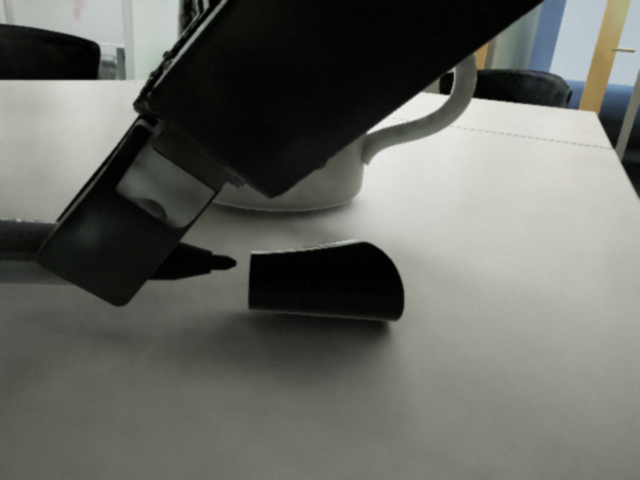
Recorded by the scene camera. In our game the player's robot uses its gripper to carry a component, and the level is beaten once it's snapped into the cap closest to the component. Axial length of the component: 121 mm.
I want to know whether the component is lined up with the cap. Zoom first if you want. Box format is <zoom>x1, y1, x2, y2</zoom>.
<zoom>140, 170, 300, 330</zoom>
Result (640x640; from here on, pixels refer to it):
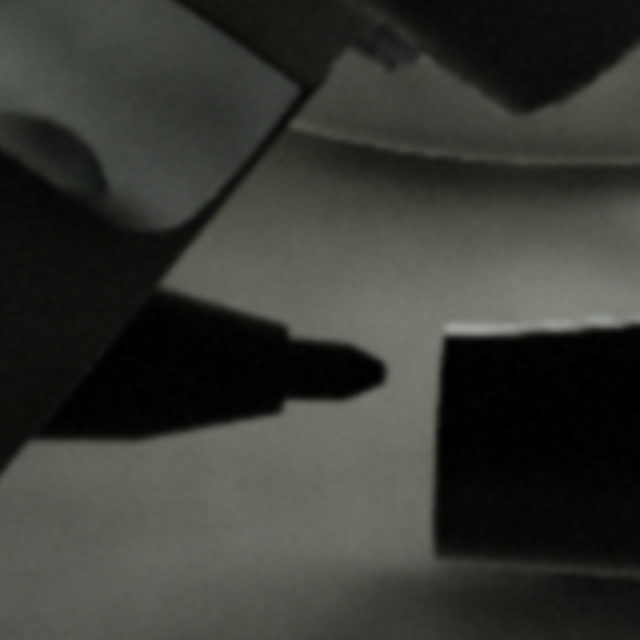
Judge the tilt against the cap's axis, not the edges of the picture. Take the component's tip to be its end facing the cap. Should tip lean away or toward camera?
toward
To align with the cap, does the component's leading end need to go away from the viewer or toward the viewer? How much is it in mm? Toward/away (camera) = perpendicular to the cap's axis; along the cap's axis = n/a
Hard to tell from this view: probably between 6.0 mm toward and 15.0 mm away. A closer look or another angle would help.
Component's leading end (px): (387, 373)
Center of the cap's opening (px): (442, 442)
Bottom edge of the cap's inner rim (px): (437, 546)
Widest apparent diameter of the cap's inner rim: 207 px
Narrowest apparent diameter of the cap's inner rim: 11 px
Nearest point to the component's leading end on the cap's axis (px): (384, 440)
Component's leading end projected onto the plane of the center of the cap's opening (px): (445, 375)
